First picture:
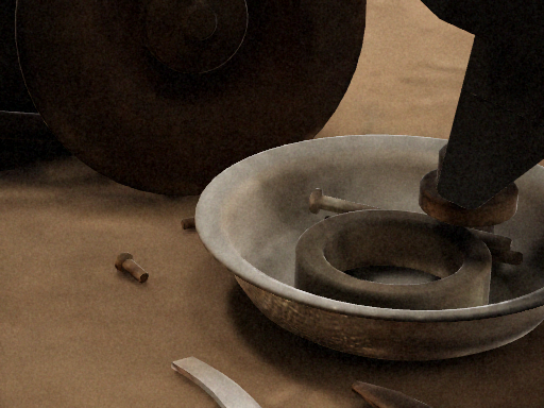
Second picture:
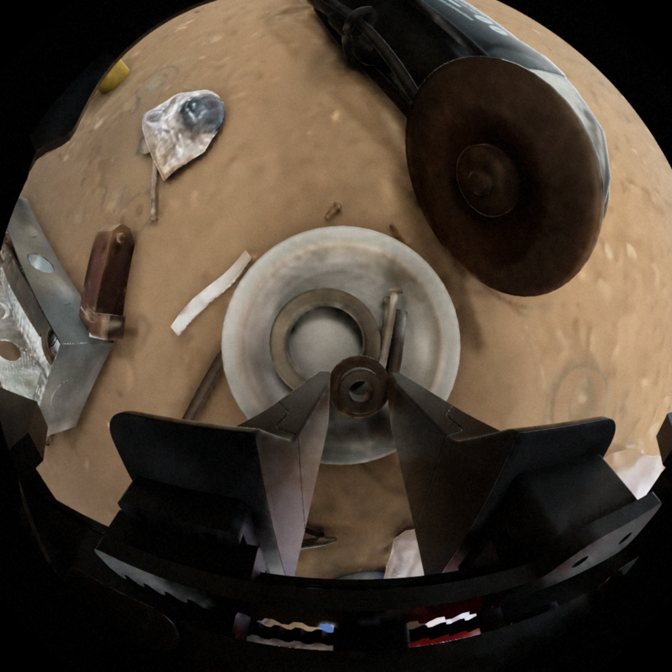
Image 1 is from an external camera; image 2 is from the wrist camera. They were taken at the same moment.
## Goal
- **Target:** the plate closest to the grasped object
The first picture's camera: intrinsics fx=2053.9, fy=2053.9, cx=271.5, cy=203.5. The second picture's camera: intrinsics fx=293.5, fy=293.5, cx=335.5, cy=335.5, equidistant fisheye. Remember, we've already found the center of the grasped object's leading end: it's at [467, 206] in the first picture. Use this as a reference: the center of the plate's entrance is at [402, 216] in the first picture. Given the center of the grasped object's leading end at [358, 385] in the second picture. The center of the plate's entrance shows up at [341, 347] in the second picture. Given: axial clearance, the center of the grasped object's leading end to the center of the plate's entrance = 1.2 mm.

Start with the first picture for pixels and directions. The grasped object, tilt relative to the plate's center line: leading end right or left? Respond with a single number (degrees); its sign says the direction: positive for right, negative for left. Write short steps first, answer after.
Leading end at [467, 206]
10 mm back along its center line: [470, 170]
If it were straight, that would be at [470, 170]
The difference has a component of 0.3 px right
At about 3.99 px/mm, that's 0.3 / 3.99 = 0.1 mm
Its tail end leans asin(0.1 / 10) = 1° that way, so its leading end points left
=> -1
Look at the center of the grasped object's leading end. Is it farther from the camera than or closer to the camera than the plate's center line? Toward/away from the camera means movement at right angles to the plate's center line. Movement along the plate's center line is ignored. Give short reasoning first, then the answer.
Leading end at [467, 206], plate at [402, 216]
Gap along the axis ≈ 1.2 mm
Pushed straight in, it lands at [467, 210]
Its miss has a component of 10.3 px farther from the camera
Scale that way ≈ 1.7 px/mm
Offset = 10.3 / 1.7 = 6.1 mm
=> farther
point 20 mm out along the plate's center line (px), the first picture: [407, 143]
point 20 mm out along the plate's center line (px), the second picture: [341, 349]
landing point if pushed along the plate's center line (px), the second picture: [358, 384]
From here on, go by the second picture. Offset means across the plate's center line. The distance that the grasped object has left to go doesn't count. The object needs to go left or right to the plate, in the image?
Left
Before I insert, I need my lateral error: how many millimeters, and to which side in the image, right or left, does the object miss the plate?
7.1 mm, right
